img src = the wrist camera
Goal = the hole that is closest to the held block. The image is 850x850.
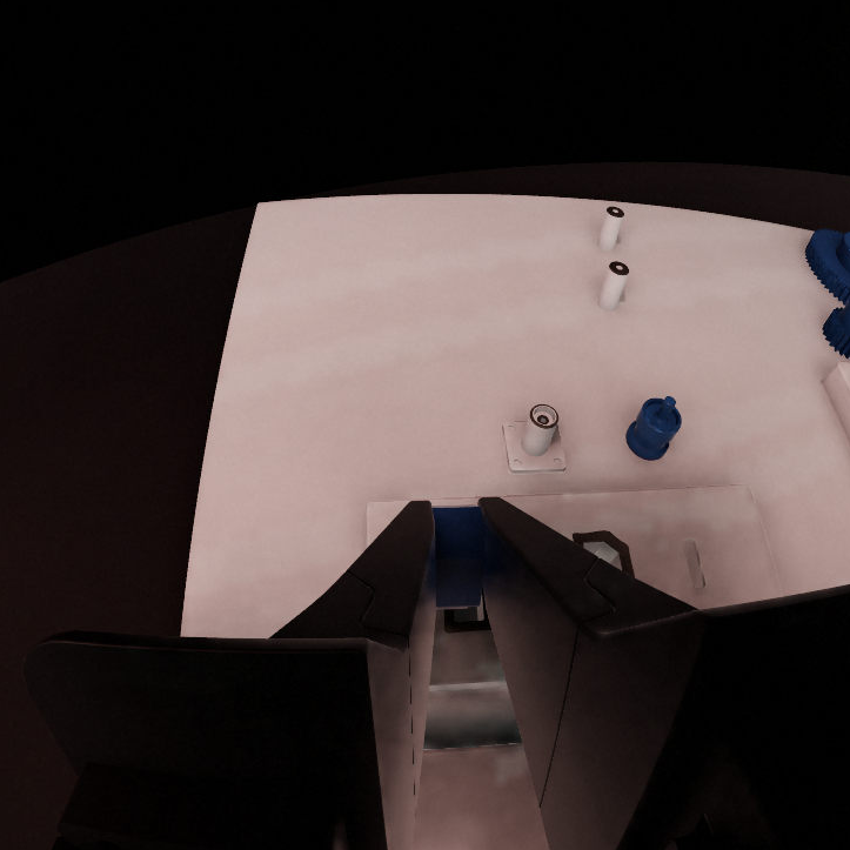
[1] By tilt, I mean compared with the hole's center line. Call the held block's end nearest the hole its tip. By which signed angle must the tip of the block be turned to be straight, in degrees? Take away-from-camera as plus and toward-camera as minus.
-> -7°
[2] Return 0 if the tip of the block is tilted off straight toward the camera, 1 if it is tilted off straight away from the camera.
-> 1
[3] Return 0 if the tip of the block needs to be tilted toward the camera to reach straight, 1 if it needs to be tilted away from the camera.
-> 0
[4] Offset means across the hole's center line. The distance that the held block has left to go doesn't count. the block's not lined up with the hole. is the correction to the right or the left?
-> to the right
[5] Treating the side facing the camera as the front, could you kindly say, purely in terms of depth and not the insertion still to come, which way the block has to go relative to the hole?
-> Toward the back
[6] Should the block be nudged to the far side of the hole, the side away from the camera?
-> Yes
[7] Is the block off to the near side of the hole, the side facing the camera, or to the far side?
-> near
